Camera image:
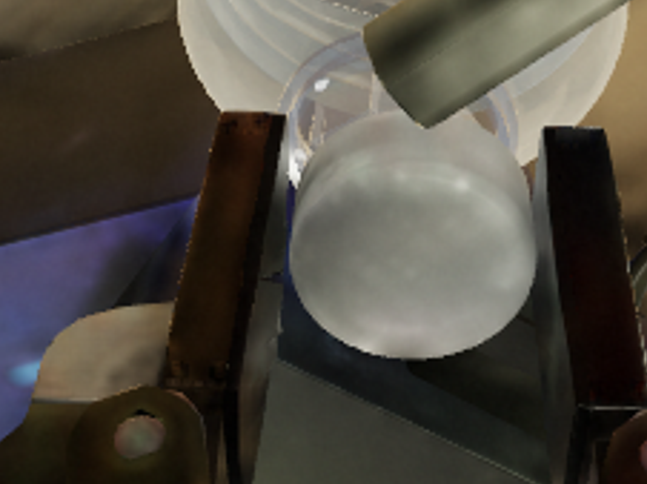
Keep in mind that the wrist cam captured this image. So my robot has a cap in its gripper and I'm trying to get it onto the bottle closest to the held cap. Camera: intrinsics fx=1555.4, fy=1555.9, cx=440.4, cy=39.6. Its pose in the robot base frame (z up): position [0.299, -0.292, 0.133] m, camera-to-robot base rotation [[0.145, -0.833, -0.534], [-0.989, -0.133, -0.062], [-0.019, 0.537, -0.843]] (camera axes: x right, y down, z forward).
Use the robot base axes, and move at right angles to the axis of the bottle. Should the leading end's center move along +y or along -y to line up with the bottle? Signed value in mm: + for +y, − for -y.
2.5

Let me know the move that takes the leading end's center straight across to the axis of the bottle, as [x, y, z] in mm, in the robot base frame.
[-3.2, 2.5, 0.0]

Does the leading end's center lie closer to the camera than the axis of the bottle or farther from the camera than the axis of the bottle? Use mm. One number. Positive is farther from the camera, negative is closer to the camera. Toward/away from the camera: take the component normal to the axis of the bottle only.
-3.0

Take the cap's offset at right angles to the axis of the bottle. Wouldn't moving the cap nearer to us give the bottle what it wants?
No

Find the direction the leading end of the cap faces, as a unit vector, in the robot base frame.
[-0.01, 0.02, -1.00]

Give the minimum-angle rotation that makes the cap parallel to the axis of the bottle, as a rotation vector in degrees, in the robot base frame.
[-1, 0, 0]

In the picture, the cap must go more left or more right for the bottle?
More left

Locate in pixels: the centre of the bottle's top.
[390, 183]

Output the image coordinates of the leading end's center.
[412, 208]

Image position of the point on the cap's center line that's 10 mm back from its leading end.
[411, 267]

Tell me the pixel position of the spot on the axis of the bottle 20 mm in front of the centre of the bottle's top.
[381, 300]

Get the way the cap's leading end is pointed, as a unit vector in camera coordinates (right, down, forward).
[0.00, -0.53, 0.85]

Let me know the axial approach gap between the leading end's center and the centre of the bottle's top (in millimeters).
8.1 mm

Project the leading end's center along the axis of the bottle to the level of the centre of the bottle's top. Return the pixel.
[415, 164]

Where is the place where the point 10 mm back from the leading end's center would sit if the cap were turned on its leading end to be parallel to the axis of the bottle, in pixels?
[409, 268]
